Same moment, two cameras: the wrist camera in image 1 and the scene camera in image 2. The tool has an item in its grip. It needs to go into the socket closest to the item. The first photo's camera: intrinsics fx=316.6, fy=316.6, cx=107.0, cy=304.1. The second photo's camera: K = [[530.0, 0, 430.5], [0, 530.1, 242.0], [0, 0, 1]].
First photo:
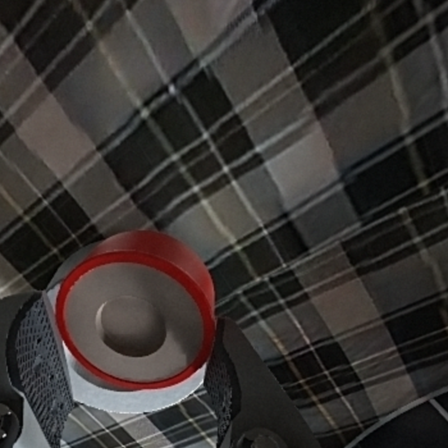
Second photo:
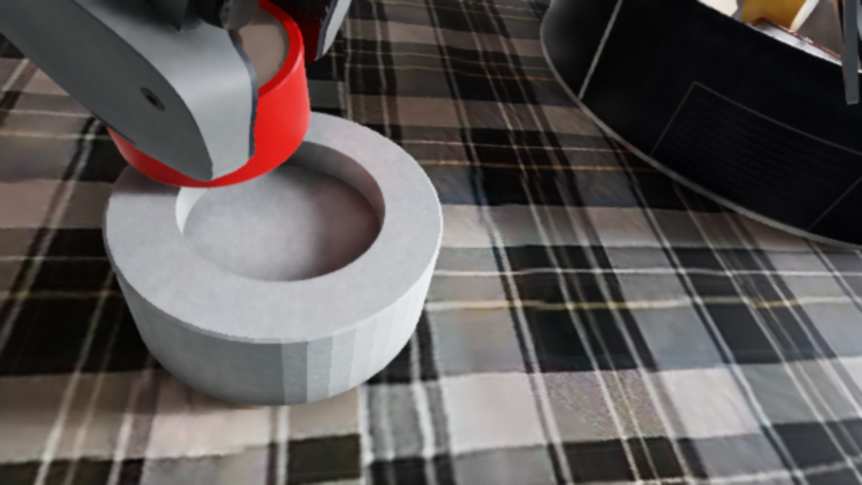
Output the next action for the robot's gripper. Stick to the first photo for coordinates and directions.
Swing the item's rear end 9° right, pivoting on its leading end. Move the item 7.5 mm left and 32.6 mm away from the camera. Then guide it straight in.
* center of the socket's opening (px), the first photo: [119, 350]
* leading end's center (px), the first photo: [143, 294]
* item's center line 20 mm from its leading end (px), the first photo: [132, 322]
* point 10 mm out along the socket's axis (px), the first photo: [117, 365]
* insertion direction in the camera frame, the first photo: [0.13, -0.51, 0.85]
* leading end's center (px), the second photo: [217, 120]
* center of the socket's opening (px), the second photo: [285, 201]
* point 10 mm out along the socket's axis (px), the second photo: [284, 173]
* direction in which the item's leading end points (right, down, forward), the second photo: [-0.08, 0.57, 0.82]
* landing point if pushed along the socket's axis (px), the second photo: [219, 133]
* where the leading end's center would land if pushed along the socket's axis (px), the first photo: [144, 289]
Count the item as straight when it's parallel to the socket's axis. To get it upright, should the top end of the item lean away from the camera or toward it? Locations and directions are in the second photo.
away
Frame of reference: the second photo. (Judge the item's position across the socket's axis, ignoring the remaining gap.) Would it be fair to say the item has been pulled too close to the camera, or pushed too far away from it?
pushed
